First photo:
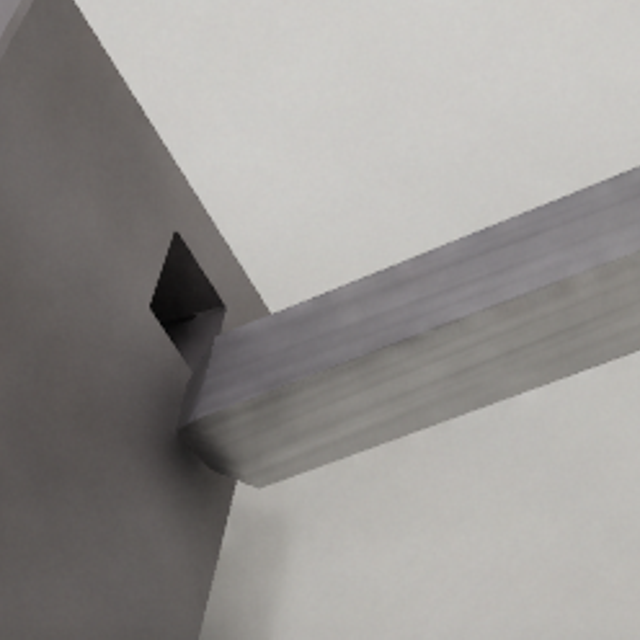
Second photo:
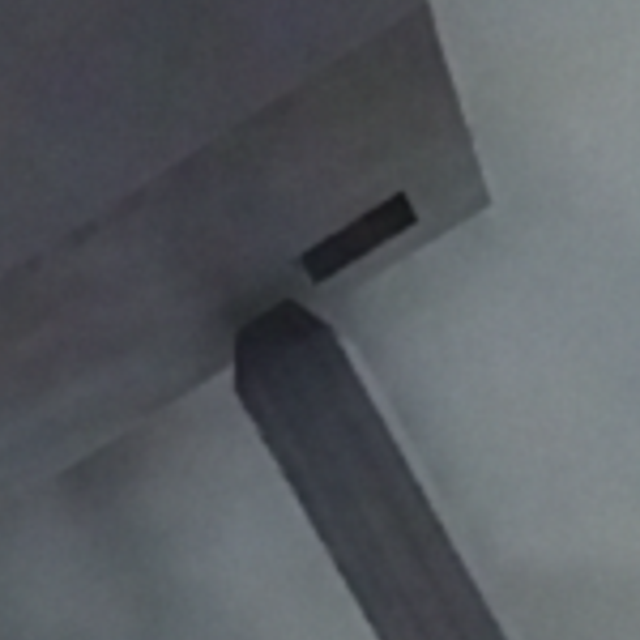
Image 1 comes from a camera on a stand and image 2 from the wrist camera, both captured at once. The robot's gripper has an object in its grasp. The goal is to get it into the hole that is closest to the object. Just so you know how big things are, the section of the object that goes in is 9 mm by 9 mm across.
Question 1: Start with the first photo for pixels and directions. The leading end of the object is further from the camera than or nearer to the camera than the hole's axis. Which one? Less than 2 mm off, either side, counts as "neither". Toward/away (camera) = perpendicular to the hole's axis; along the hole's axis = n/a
nearer
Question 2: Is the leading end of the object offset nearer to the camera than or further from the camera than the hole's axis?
nearer
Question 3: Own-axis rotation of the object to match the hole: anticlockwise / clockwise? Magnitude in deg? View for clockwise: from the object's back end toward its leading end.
clockwise, 3.0°
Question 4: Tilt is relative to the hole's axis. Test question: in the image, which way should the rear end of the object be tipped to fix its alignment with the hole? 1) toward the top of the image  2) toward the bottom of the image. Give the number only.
2
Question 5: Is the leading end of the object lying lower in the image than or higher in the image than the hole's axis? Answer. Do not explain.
lower
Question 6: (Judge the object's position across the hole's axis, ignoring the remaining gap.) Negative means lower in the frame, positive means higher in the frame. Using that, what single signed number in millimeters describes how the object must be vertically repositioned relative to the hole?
+9.5 mm
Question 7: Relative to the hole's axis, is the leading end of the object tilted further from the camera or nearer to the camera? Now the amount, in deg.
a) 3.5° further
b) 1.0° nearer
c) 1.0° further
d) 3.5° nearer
a
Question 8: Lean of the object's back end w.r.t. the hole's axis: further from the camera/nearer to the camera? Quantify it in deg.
nearer, 3.5°
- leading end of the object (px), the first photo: [197, 427]
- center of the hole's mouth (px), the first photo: [189, 307]
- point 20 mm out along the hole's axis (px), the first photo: [403, 247]
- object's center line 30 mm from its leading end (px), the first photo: [521, 302]
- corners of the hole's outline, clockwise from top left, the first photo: [175, 228], [226, 307], [203, 389], [148, 307]
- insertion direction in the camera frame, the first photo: [-0.91, 0.32, 0.28]
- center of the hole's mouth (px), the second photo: [356, 240]
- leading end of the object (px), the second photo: [271, 321]
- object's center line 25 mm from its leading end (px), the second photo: [434, 607]
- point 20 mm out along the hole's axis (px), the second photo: [491, 491]
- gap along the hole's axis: 0.5 mm
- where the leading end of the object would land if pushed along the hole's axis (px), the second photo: [267, 315]
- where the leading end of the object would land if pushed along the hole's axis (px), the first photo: [192, 428]
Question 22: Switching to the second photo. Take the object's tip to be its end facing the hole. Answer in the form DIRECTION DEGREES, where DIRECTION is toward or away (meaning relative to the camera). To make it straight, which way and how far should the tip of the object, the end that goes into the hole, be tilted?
toward 6.6
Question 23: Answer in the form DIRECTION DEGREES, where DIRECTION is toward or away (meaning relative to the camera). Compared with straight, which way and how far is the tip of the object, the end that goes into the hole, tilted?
away 6.6
